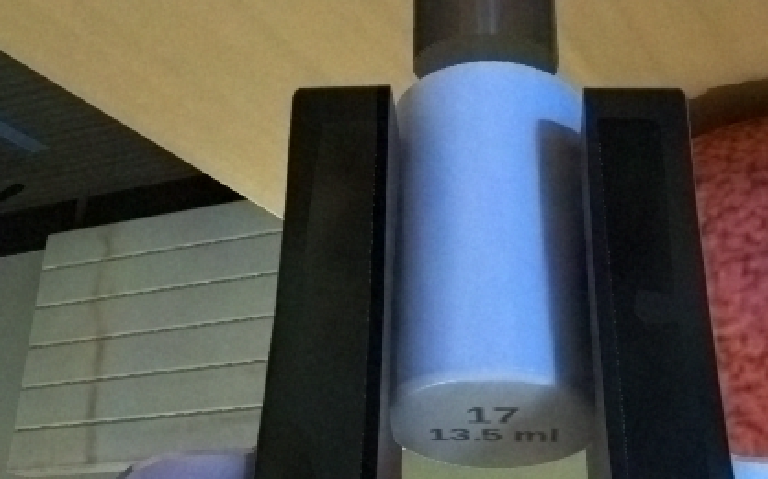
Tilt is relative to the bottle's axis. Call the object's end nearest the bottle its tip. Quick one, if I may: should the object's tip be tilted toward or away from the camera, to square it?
Toward
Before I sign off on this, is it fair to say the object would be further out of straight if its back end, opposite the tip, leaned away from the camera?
No
